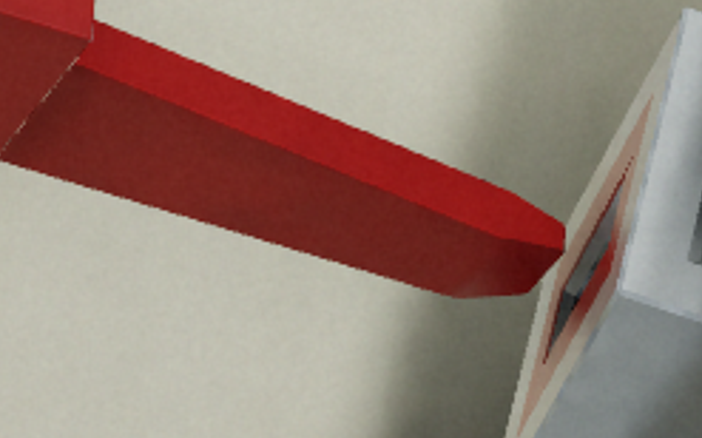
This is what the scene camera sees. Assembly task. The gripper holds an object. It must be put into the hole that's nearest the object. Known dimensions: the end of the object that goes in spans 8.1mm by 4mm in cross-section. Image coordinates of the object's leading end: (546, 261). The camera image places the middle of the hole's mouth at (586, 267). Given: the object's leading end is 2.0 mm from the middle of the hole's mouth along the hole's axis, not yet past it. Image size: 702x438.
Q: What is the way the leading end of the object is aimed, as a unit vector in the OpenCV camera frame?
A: [0.90, 0.26, 0.35]
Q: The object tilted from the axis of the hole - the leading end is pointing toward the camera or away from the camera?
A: Away
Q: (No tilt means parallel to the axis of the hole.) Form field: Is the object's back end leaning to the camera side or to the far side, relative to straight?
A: The back end leans 14.6° to the camera side.
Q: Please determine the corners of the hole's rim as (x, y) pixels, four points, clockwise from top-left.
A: (623, 179), (607, 244), (549, 353), (566, 289)
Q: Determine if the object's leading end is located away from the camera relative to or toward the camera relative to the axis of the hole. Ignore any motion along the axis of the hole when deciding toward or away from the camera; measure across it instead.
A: Away
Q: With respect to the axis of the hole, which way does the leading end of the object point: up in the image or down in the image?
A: Up
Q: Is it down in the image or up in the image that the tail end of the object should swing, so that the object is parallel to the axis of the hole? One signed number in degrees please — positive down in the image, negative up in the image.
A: -1.6
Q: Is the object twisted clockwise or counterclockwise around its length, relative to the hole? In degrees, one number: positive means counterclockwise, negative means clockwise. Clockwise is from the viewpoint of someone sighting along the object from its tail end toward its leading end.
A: 2.8
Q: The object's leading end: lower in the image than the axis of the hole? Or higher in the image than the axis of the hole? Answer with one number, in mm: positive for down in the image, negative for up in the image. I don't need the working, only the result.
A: 0.5
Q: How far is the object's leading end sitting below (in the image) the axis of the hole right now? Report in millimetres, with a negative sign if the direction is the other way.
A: 0.5
